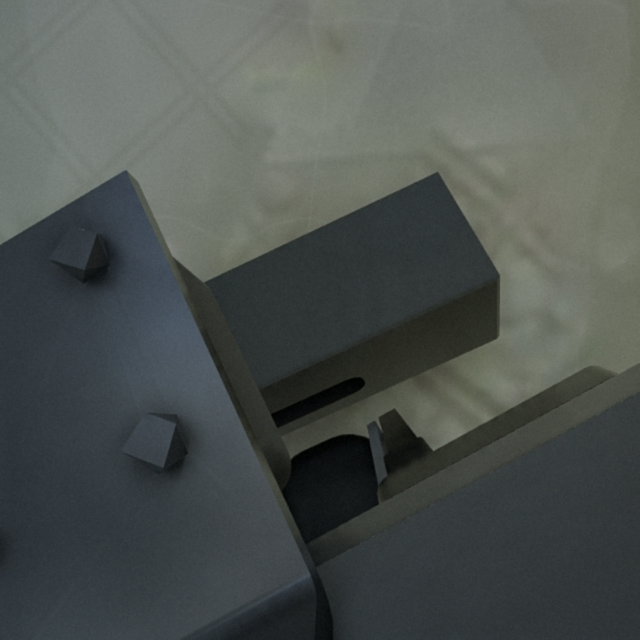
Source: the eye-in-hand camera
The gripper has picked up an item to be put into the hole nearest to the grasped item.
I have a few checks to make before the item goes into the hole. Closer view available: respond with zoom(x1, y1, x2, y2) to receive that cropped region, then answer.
zoom(190, 340, 430, 580)
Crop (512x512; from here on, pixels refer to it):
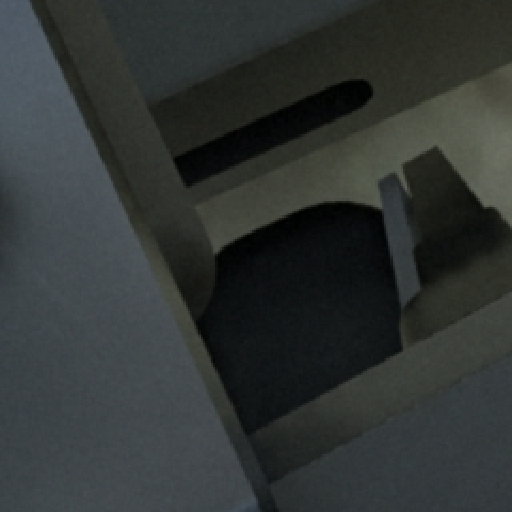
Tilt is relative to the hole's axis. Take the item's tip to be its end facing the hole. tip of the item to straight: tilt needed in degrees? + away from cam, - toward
-5°
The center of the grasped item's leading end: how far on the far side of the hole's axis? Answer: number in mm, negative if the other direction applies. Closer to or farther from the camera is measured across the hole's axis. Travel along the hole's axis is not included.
7.6
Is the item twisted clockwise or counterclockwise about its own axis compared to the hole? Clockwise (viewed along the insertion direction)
Clockwise
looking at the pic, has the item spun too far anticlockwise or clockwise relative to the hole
clockwise
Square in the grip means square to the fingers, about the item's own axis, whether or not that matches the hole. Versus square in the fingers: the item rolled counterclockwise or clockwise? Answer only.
Clockwise
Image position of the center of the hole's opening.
(250, 141)
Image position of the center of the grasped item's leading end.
(276, 226)
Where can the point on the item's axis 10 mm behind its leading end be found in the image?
(309, 311)
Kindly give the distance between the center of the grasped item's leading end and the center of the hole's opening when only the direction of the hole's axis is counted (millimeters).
7.2
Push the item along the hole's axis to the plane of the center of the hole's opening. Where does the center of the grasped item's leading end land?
(253, 166)
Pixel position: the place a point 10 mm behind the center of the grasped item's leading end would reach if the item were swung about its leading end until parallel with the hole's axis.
(309, 314)
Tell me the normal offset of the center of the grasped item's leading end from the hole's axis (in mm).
7.6
